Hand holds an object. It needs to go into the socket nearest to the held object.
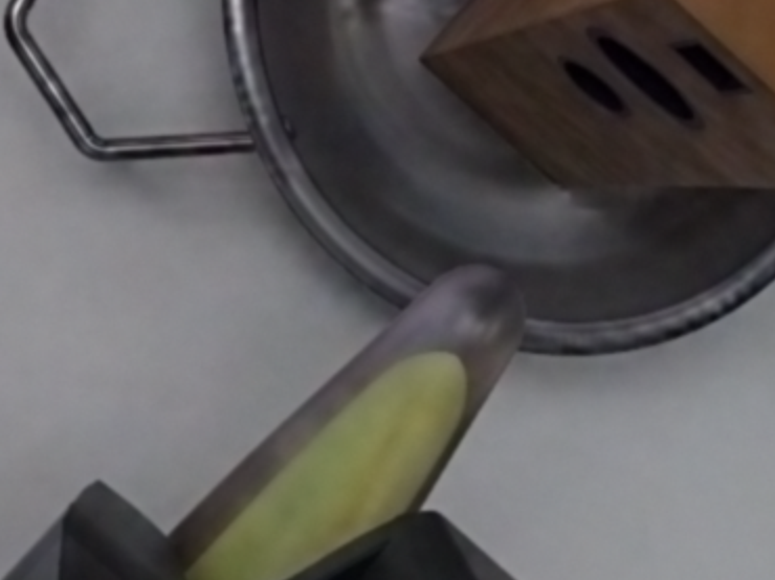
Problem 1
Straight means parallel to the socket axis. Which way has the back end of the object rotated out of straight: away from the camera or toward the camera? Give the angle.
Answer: Away from the camera, 4°

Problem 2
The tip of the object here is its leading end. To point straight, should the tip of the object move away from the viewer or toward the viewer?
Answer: away

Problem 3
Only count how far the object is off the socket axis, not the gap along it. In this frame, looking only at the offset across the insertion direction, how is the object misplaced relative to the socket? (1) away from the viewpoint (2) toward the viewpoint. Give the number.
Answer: 2

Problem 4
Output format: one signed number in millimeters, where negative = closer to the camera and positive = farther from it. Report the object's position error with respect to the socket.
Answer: -3

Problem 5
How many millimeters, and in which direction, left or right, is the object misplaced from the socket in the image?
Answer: 2 mm, right

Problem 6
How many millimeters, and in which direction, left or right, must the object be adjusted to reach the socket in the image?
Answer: 2 mm, left

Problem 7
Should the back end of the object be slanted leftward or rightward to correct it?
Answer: It should be slanted rightward.

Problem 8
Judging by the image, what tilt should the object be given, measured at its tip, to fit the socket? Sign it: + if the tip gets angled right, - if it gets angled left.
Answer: -3°

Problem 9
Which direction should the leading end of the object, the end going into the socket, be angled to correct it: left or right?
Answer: left
